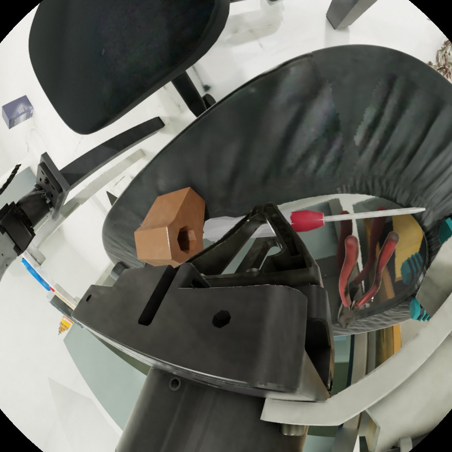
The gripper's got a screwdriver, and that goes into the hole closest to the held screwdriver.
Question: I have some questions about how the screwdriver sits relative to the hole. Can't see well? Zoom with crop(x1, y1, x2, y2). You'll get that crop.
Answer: crop(140, 170, 300, 330)
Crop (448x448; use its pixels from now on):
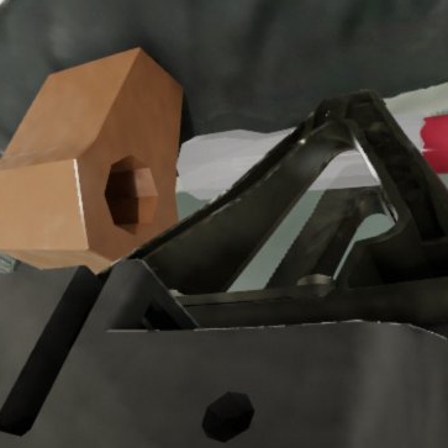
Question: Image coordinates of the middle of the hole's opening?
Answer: (132, 194)
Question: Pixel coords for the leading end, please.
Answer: (192, 168)
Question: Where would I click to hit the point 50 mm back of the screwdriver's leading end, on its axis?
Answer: (367, 151)
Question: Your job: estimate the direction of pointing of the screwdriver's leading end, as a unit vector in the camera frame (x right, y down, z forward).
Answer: [-0.80, 0.08, 0.59]
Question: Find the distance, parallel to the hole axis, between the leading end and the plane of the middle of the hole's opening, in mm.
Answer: 22.7 mm
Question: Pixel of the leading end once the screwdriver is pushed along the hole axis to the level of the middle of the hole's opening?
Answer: (128, 175)
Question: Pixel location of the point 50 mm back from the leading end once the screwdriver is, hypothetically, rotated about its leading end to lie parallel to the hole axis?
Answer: (374, 145)
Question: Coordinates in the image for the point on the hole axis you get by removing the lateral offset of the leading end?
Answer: (196, 189)
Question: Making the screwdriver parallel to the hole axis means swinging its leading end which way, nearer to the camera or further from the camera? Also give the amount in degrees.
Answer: nearer, 6 degrees
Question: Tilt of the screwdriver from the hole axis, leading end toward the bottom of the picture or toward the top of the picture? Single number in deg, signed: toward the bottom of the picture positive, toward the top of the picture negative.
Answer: -1
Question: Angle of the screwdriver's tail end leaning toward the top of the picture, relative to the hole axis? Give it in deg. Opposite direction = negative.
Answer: -1
